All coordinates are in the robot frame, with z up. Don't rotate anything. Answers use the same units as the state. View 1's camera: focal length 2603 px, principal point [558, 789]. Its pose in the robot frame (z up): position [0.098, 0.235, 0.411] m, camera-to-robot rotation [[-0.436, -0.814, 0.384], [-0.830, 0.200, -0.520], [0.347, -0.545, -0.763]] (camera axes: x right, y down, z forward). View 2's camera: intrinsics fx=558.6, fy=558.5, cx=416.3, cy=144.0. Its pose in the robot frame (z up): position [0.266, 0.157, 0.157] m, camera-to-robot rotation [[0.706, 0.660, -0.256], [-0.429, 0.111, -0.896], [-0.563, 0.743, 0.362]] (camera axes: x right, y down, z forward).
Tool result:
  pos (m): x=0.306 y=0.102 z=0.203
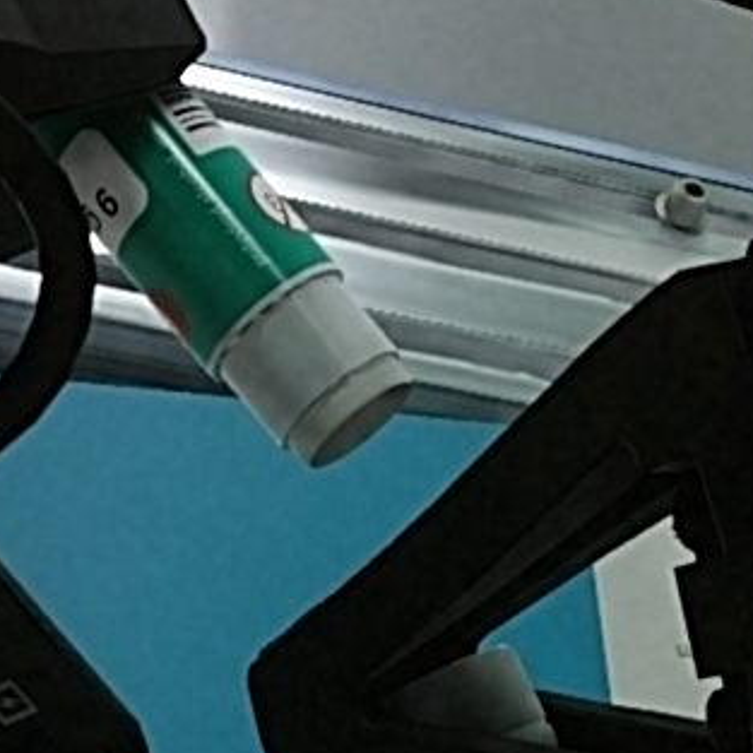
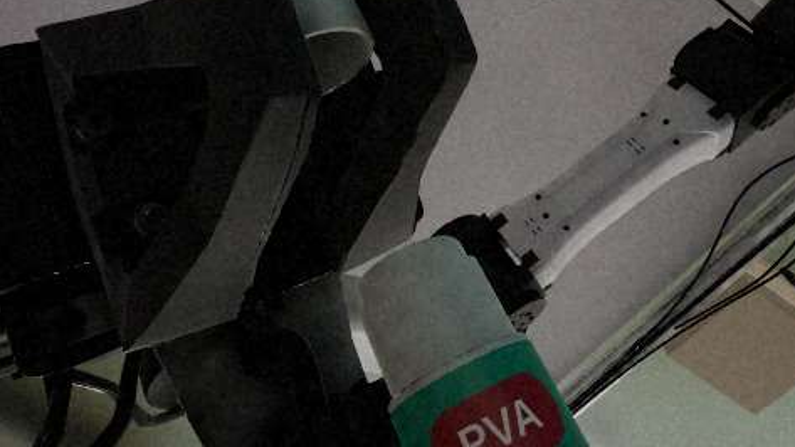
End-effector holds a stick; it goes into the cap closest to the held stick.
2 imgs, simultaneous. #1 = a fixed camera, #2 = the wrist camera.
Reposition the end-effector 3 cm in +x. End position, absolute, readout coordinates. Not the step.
x=0.336 y=0.102 z=0.203

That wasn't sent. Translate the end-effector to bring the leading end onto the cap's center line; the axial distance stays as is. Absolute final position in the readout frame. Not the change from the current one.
x=0.306 y=0.106 z=0.200
